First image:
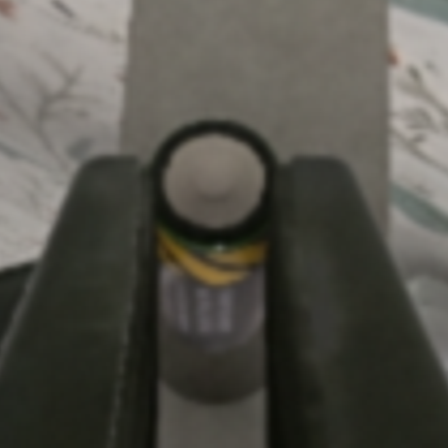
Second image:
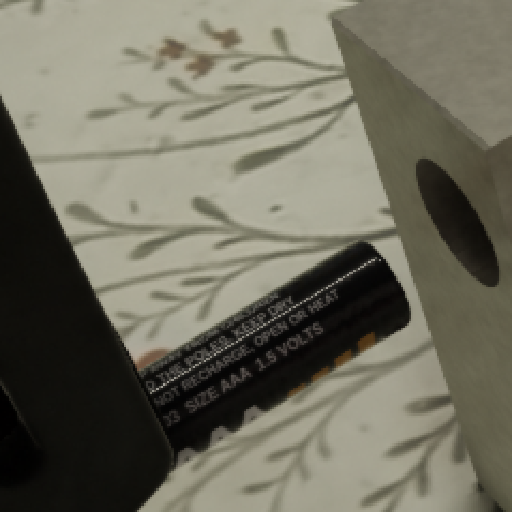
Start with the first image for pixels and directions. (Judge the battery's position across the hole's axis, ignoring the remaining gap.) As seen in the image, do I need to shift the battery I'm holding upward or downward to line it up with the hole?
downward
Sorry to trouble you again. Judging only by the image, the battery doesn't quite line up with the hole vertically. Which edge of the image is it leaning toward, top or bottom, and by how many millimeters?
Top, 2 mm
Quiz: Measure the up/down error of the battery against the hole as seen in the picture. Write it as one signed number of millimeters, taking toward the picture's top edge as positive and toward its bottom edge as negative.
+2 mm
